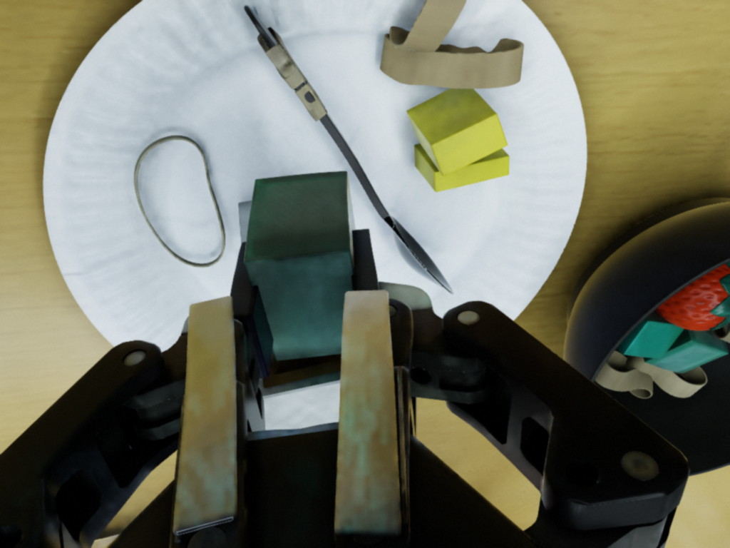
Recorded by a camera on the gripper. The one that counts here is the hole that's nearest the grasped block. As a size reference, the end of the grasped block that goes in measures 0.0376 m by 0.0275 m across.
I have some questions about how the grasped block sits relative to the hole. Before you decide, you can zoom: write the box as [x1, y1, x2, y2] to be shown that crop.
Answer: [160, 150, 470, 460]
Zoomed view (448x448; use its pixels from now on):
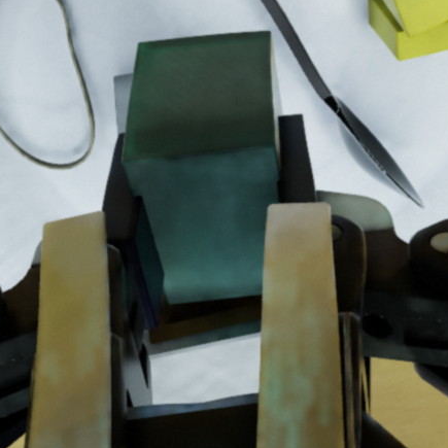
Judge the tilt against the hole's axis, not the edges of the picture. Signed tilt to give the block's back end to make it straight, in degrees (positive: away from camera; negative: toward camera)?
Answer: +4°
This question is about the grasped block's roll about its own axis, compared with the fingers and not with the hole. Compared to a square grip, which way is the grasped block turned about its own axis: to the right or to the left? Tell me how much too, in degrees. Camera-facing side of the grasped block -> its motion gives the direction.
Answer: 2 deg left
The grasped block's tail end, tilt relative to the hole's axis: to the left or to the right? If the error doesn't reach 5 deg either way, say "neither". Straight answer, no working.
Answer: neither
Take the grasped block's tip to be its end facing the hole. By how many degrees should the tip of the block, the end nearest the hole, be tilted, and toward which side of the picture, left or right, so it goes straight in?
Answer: 2° to the left
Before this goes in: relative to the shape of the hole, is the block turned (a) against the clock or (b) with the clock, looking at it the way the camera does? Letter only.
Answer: b
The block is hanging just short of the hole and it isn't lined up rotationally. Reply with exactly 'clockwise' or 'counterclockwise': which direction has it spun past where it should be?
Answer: clockwise
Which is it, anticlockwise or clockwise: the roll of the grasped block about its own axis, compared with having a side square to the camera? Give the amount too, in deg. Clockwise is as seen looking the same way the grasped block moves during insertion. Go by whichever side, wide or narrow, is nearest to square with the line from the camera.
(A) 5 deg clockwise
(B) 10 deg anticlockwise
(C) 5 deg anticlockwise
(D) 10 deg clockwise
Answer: D
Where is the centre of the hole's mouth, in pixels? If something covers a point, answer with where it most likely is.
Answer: (219,249)
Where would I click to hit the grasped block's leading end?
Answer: (232,236)
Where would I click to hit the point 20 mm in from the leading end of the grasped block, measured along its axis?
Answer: (218,168)
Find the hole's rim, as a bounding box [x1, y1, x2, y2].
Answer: [150, 185, 298, 324]
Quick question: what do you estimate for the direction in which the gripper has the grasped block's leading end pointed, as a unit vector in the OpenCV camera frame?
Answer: [0.10, 0.74, 0.67]
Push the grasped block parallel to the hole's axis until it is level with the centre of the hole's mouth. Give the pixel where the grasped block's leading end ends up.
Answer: (234,246)
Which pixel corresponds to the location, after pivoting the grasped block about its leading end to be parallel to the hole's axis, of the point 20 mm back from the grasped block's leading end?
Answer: (219,164)
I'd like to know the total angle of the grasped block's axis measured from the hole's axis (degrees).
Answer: 4
